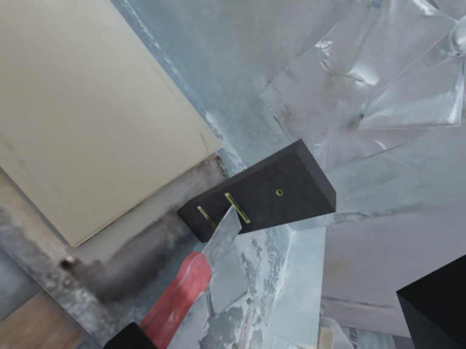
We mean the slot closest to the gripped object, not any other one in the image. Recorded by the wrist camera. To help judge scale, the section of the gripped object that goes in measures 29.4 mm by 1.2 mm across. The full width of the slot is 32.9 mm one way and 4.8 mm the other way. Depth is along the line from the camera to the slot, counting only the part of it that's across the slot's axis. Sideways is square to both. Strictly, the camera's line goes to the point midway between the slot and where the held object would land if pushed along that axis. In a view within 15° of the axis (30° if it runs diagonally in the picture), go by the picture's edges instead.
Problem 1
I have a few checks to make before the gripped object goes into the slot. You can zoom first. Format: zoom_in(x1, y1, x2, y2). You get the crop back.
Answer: zoom_in(120, 149, 320, 349)
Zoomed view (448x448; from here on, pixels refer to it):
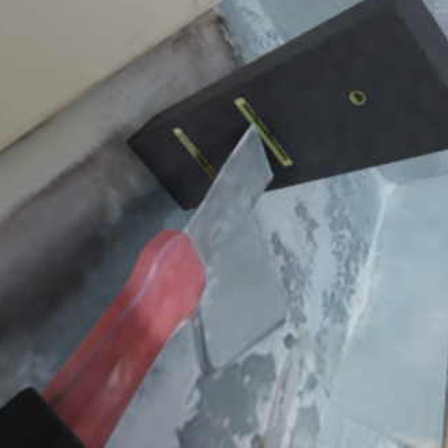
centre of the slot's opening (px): (263, 132)
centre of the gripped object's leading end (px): (263, 149)
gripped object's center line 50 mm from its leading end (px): (199, 243)
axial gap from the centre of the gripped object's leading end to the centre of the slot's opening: 5.5 mm
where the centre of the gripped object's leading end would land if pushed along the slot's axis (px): (268, 141)
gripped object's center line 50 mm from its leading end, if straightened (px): (201, 245)

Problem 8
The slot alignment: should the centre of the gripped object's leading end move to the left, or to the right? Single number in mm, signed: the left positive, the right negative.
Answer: +4.0

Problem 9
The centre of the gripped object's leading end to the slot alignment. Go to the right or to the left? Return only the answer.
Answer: left

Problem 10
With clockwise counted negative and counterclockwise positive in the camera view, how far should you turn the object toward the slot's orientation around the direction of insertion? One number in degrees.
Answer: +22°

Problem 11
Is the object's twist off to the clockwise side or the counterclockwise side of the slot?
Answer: clockwise

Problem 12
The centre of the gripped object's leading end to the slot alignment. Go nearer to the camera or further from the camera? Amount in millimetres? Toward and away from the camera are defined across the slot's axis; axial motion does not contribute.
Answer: nearer, 2.9 mm
